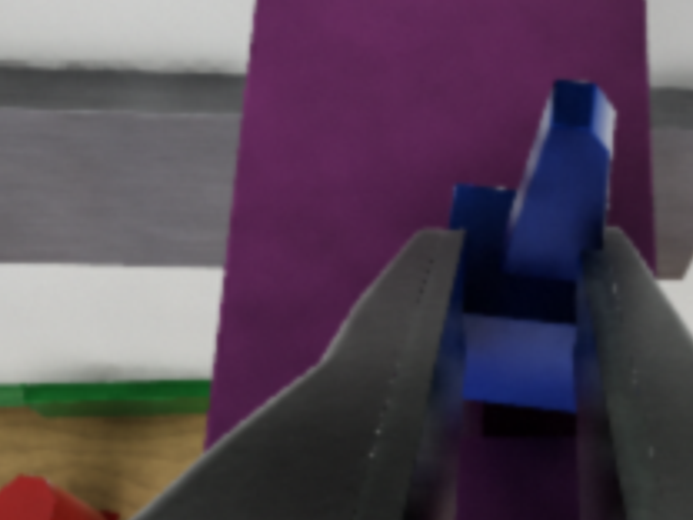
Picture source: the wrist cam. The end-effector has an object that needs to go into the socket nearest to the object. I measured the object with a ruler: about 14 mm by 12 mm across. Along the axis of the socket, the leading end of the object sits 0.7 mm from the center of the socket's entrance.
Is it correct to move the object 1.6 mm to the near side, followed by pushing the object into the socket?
Not yet. Tilt the object's back end 4 deg left, pivoting on its leading end. Turn it 7 deg counterclockwise, as seen from its back end. Then make that move, and guide it straight in.

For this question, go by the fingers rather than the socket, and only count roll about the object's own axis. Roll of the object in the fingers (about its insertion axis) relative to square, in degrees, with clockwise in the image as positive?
6°

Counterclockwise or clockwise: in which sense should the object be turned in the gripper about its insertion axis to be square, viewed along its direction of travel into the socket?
Counterclockwise

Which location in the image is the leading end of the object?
(527, 347)

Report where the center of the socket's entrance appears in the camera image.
(531, 365)

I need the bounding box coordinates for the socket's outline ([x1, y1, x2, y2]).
[449, 295, 612, 438]

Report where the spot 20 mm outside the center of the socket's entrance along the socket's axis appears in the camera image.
(515, 303)

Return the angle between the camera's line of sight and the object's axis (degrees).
17 deg

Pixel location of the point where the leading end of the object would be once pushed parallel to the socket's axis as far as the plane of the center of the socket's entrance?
(527, 349)

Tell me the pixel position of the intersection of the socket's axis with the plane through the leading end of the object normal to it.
(530, 363)
